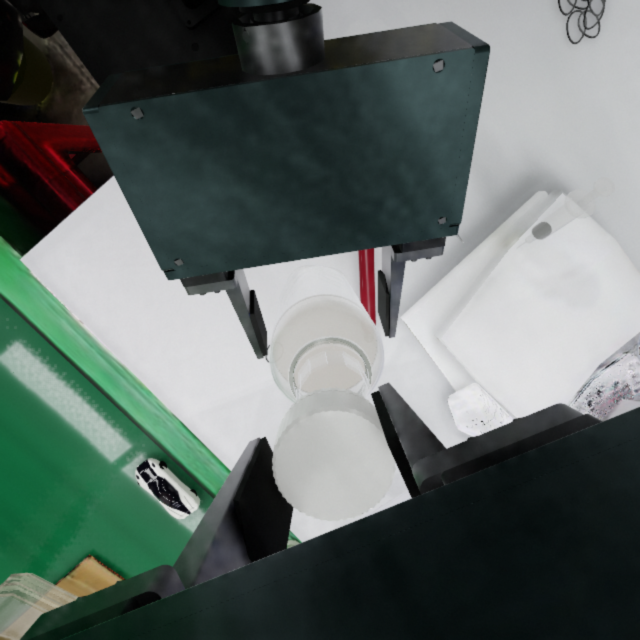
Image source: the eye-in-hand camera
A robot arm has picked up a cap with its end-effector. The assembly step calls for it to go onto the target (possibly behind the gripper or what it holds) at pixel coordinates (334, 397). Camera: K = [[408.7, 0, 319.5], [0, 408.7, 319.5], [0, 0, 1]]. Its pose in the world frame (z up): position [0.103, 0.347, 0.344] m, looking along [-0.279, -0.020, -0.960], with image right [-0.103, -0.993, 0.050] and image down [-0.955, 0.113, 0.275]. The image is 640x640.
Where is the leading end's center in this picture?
(332, 439)

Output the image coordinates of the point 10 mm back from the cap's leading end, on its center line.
(333, 453)

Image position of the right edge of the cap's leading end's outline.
(386, 431)

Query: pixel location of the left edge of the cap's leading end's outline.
(278, 447)

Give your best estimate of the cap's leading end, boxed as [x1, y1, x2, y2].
[277, 387, 386, 489]

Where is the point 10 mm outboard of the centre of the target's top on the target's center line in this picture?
(336, 408)

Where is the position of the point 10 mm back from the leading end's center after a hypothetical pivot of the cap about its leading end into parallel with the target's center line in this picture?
(334, 456)

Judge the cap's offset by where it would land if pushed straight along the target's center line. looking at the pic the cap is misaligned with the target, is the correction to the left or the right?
to the right

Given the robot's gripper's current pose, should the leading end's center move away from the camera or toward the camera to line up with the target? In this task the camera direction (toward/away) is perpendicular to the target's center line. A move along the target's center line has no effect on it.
away

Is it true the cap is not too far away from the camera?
Yes

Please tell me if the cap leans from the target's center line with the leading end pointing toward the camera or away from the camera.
away

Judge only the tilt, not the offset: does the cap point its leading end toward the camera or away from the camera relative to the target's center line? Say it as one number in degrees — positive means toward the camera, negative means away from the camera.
-7

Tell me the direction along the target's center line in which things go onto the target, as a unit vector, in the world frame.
[0.00, 0.00, -1.00]

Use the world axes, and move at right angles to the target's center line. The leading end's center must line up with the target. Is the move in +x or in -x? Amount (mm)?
1 mm -x

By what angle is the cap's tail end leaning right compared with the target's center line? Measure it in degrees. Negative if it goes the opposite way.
-2

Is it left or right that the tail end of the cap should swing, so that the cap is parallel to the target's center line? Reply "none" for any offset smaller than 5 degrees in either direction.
none

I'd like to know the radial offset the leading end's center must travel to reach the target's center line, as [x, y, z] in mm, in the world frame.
[-1.5, -3.4, 0.0]
